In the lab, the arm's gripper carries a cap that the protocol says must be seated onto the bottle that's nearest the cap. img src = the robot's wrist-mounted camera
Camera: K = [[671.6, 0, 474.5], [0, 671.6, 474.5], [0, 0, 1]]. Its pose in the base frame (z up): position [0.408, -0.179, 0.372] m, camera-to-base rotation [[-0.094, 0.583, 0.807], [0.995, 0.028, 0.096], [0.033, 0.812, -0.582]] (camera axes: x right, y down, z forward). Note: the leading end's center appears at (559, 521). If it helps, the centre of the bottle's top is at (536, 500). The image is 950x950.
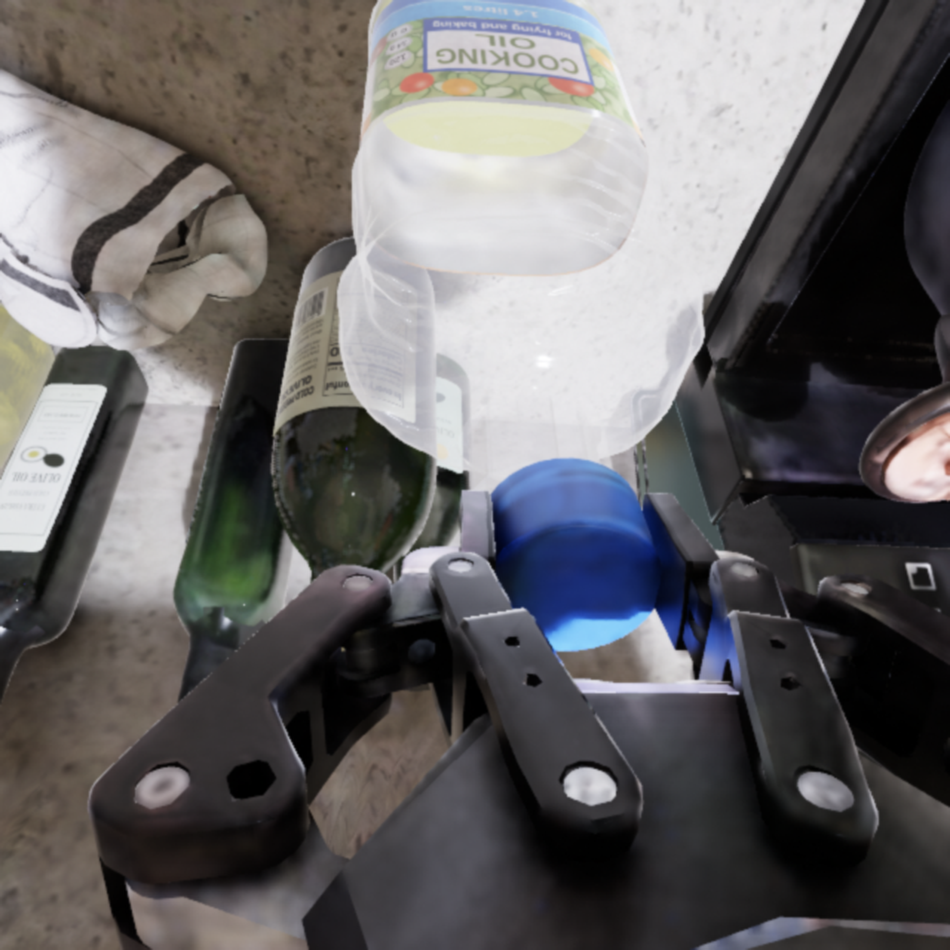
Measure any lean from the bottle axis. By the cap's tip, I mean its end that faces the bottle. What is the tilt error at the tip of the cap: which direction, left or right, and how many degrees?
Left, 2°
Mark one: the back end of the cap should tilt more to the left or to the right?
left
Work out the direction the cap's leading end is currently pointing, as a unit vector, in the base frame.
[0.33, 0.04, -0.94]
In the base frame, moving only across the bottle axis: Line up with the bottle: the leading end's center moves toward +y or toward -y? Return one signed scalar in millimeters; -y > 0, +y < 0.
+5.3
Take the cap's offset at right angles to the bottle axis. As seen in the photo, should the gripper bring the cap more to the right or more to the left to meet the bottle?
It should bring it more to the left.
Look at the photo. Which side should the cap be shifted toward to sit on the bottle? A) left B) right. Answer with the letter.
A
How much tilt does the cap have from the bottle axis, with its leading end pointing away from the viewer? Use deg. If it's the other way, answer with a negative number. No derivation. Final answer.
+19
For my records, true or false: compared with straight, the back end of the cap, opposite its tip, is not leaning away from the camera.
True
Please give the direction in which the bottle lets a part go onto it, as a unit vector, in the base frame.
[0.00, 0.00, -1.00]
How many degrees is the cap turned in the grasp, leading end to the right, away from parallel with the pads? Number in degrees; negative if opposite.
0
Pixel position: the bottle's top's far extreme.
(540, 534)
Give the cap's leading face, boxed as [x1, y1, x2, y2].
[479, 455, 638, 579]
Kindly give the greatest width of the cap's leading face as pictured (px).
160
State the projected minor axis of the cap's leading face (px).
122
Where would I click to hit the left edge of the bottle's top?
(469, 507)
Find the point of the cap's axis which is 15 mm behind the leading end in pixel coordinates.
(566, 560)
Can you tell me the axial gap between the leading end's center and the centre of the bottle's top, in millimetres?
7.2
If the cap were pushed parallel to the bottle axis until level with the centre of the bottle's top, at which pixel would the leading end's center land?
(556, 498)
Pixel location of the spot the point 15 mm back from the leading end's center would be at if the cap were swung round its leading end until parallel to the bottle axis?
(565, 572)
